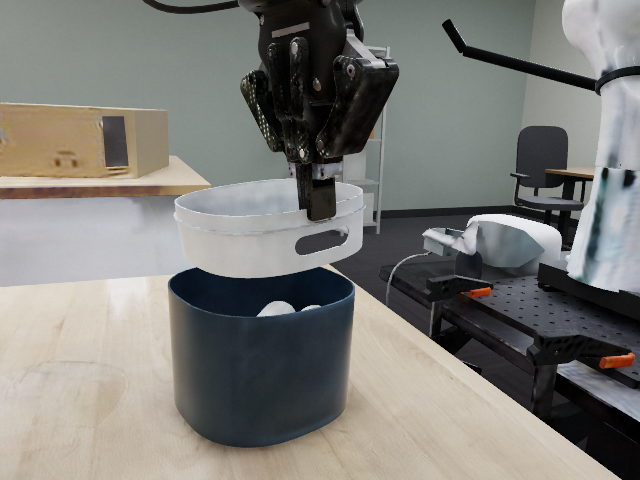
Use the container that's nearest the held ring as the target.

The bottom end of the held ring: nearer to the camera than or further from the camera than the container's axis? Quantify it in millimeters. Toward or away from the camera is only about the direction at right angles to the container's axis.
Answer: Hard to tell from this view: probably between 1.0 mm nearer and 10.0 mm further. A closer look or another angle would help.

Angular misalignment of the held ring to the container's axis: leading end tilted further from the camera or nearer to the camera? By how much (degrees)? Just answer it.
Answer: further, 3°

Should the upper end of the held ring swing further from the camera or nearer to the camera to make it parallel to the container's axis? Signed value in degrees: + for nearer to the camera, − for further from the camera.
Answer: -3

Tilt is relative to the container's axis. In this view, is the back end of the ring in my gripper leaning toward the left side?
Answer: Yes

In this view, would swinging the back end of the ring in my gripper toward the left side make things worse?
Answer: Yes

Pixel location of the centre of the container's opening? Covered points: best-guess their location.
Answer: (262, 283)

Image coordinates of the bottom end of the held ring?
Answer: (272, 246)

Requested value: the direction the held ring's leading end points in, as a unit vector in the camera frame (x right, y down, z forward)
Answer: [0.05, 0.96, 0.28]

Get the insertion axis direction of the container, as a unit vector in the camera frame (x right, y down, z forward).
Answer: [-0.03, 0.97, 0.23]

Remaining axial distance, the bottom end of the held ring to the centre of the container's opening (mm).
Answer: 28.0 mm

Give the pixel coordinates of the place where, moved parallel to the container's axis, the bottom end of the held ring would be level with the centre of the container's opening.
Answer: (272, 281)

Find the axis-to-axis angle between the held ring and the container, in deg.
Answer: 5°
